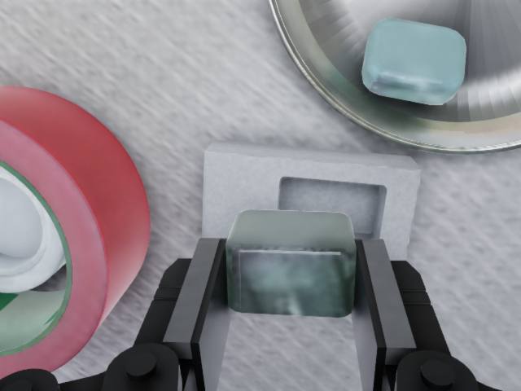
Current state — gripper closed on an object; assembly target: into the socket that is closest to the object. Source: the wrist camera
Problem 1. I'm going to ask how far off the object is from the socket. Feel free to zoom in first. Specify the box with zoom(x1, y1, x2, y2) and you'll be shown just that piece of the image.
zoom(140, 40, 440, 340)
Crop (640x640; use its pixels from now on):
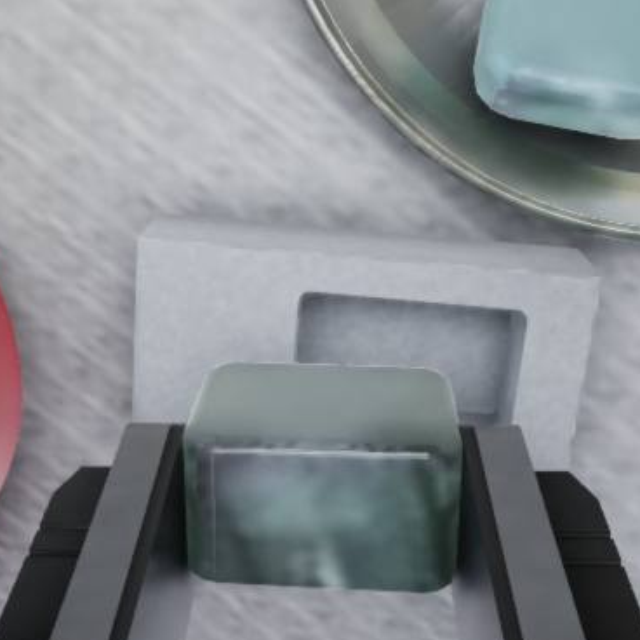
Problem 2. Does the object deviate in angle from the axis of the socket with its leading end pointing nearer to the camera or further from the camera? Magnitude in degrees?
nearer, 1°
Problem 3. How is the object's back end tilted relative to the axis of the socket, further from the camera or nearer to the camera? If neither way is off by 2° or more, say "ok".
ok
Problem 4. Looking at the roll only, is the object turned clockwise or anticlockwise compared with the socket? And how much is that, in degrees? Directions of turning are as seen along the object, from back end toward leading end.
anticlockwise, 4°
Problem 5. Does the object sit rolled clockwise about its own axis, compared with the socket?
no
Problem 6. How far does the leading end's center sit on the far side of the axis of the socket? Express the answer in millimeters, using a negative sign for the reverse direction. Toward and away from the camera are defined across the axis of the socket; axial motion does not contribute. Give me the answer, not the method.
-4.9
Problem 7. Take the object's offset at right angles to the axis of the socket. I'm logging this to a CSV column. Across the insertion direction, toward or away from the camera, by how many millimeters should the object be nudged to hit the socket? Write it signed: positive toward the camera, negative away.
-4.9
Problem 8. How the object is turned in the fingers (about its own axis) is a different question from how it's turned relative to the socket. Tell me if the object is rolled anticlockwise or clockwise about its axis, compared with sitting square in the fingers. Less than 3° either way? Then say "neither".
neither
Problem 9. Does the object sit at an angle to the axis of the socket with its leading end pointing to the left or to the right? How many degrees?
0°
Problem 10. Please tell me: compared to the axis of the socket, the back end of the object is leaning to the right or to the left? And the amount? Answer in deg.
0°
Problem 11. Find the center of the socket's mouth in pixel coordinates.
[404, 371]
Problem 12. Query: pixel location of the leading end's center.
[327, 425]
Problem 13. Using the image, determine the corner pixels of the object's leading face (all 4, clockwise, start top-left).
[218, 357], [441, 364], [433, 492], [220, 483]
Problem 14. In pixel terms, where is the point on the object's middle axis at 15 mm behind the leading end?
[322, 477]
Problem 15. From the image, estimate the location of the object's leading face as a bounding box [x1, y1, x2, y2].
[218, 357, 441, 492]
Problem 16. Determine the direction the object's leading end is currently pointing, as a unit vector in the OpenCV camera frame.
[0.10, -0.32, 0.94]
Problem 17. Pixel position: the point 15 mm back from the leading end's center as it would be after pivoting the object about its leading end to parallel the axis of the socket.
[323, 475]
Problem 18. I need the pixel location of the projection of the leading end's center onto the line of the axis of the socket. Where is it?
[415, 458]
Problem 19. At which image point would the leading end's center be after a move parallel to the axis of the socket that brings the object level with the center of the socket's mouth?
[333, 344]
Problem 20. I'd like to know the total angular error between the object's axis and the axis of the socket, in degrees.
1°
